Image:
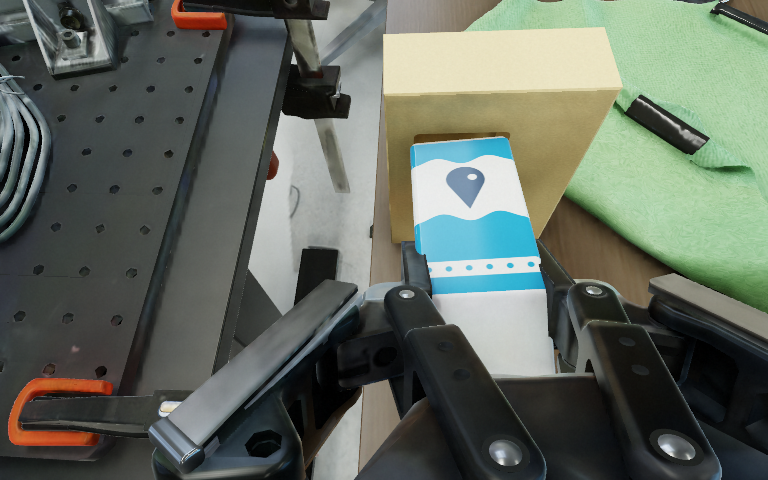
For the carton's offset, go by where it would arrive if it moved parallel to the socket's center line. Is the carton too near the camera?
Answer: Yes
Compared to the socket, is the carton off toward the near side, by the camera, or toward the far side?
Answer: Toward the near side, 4.6 mm.
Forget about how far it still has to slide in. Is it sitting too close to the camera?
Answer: Yes
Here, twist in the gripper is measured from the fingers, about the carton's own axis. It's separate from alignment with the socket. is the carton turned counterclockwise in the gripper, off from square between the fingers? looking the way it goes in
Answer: yes
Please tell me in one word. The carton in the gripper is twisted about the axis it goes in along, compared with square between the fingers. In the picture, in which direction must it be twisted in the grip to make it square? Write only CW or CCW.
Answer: CW
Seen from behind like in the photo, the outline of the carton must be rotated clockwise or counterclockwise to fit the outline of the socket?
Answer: clockwise
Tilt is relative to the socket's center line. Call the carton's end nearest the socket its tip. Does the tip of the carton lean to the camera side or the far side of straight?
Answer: It leans to the far side, by 15°.
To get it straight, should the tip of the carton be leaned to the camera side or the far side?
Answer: Lean it 15° to the camera side.
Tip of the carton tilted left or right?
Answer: Left
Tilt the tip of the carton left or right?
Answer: Right
